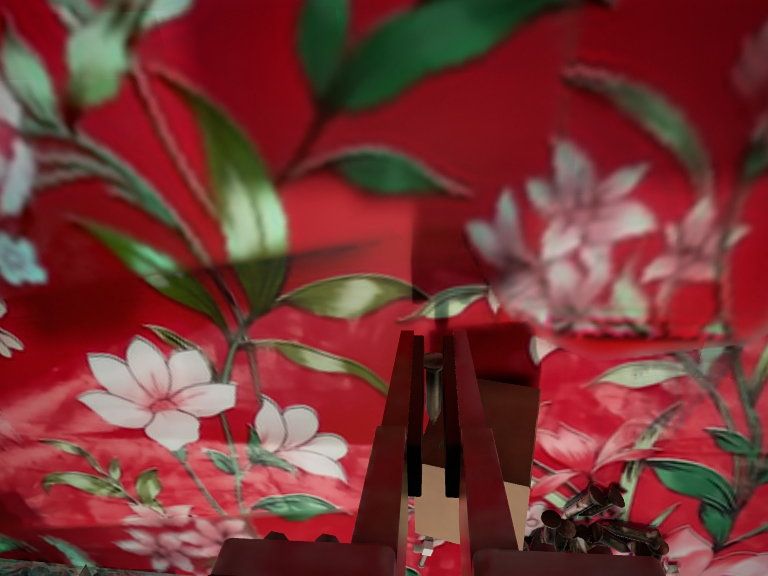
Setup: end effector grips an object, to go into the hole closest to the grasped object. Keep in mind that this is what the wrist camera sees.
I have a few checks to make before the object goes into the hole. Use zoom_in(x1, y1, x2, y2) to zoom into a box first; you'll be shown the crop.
zoom_in(380, 350, 510, 480)
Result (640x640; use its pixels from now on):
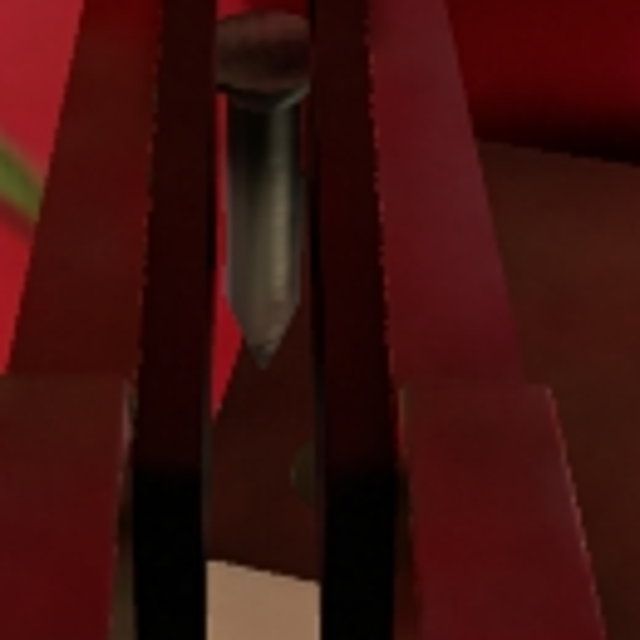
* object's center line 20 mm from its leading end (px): (263, 107)
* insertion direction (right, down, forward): [0.05, 0.87, 0.49]
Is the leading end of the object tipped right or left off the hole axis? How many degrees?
left, 0.2°
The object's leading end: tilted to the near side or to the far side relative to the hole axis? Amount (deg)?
near side, 1.3°
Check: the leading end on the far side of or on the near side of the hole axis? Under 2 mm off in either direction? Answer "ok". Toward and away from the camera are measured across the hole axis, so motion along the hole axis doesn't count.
far side
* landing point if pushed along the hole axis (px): (262, 400)
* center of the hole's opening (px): (355, 476)
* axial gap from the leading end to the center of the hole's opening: 3 mm
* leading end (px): (262, 365)
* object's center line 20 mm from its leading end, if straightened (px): (262, 112)
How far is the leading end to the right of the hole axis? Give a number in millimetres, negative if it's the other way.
-6
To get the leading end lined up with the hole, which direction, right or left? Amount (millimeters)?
right, 6 mm
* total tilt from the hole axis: 1.3°
